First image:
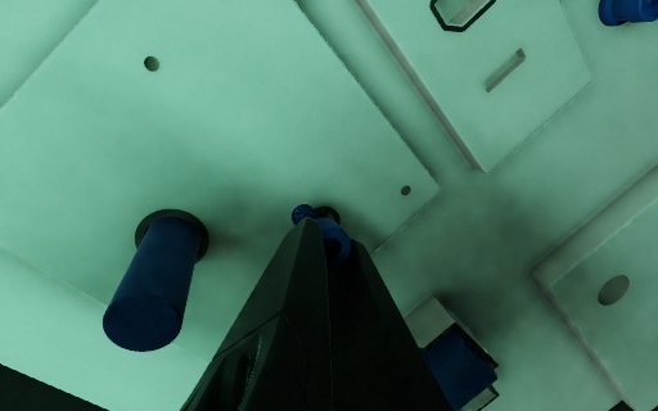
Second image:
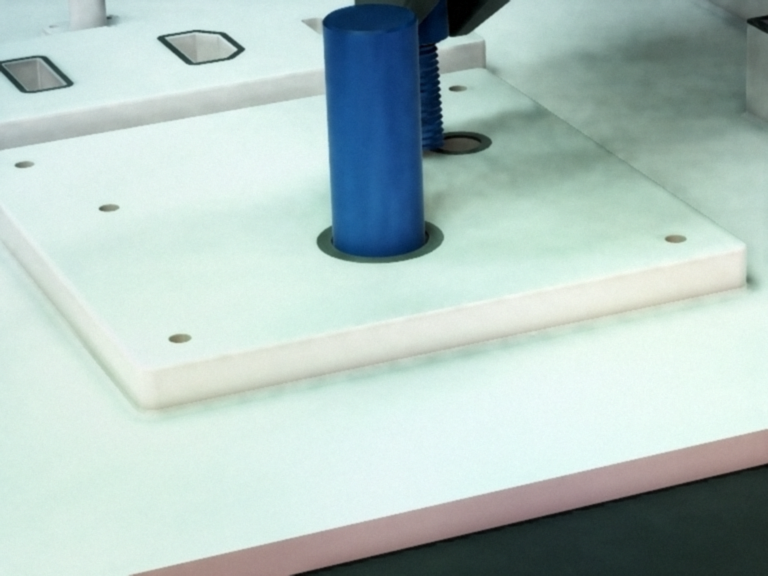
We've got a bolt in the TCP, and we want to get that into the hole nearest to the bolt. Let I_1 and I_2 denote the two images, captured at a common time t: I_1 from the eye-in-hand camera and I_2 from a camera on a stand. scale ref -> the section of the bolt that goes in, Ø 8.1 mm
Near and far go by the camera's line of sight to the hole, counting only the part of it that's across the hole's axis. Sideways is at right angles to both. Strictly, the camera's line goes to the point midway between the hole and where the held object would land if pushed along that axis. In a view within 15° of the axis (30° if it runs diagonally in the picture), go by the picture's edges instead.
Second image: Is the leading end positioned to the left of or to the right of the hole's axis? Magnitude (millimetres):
left, 7 mm
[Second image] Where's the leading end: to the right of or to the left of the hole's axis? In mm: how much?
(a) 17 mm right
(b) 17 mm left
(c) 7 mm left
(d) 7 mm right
c
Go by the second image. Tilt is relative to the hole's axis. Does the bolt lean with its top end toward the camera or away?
away
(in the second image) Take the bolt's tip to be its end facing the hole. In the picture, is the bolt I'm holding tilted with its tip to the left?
No
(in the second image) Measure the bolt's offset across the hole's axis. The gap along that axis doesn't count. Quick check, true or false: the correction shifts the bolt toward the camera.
False
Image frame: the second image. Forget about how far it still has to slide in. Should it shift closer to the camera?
No
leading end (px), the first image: [302, 215]
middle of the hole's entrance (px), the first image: [322, 223]
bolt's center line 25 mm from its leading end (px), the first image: [325, 244]
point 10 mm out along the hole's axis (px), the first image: [329, 236]
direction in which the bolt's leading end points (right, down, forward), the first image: [-0.32, -0.30, 0.90]
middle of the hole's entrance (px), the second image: [458, 142]
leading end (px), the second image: [423, 145]
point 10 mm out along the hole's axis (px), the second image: [456, 93]
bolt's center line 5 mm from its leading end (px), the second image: [421, 119]
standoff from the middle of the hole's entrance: 2 mm
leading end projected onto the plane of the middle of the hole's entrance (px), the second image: [423, 154]
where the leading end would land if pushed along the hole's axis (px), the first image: [301, 212]
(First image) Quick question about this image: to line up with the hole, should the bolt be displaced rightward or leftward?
It should be displaced rightward.
